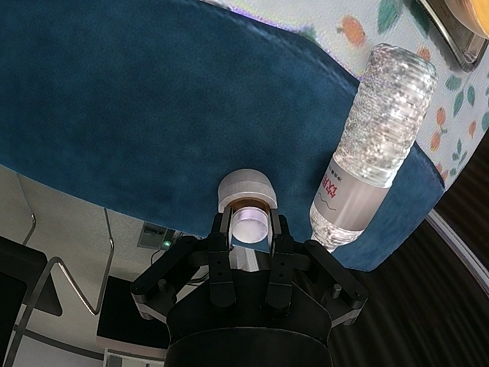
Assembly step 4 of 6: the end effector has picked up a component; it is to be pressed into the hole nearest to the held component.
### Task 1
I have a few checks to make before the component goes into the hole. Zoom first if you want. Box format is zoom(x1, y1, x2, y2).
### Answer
zoom(210, 160, 310, 260)
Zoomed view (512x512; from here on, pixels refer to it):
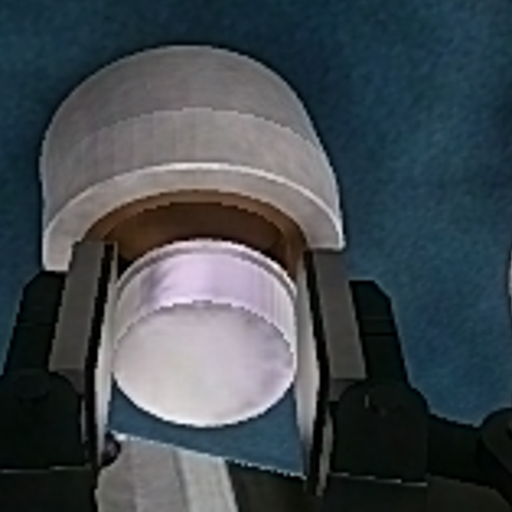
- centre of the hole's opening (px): (193, 259)
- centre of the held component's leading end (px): (205, 309)
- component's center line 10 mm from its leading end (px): (204, 351)
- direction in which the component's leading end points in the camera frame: [0.04, -0.57, 0.82]
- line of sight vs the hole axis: 55.9°
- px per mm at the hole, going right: 5.8

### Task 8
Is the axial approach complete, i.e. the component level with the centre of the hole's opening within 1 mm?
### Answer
no
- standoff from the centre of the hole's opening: 9 mm
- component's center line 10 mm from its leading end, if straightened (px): (207, 361)
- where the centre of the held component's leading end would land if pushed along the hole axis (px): (203, 265)

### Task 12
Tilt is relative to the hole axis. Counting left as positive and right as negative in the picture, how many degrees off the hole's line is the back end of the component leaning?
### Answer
2.6°

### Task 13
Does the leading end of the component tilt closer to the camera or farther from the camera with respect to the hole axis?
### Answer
farther
